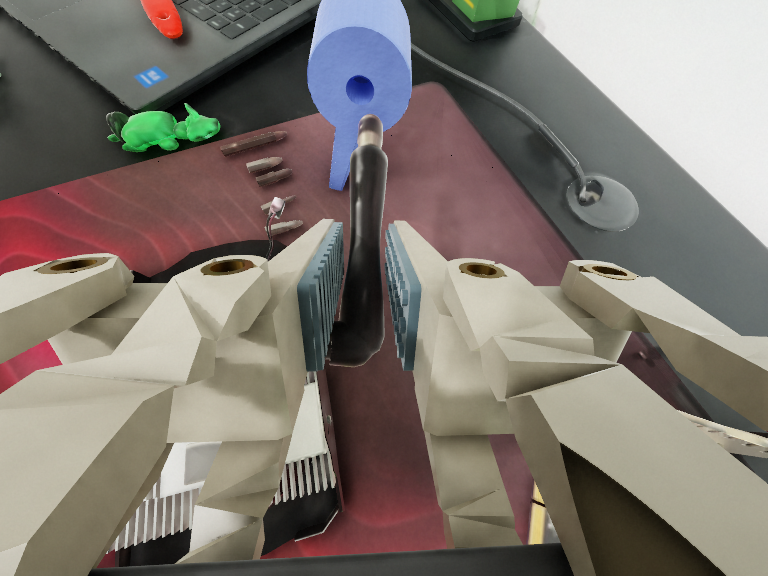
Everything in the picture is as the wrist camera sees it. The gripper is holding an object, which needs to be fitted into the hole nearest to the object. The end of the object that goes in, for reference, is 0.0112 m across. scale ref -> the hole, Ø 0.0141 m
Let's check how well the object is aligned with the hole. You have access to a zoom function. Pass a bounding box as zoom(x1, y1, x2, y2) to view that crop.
zoom(280, 60, 430, 210)
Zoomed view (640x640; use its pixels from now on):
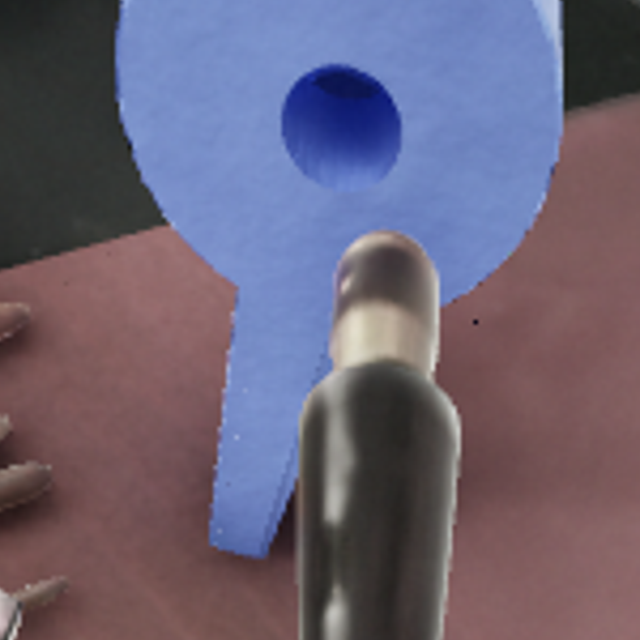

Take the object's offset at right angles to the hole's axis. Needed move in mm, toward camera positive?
-2 mm
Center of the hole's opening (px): (342, 131)
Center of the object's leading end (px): (387, 271)
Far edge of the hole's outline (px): (339, 191)
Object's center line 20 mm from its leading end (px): (379, 407)
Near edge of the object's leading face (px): (391, 223)
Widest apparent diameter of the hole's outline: 131 px
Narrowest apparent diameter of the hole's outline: 118 px
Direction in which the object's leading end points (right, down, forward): [0.02, -0.93, 0.38]
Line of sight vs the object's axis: 36°
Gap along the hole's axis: 24 mm
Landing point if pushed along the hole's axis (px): (394, 120)
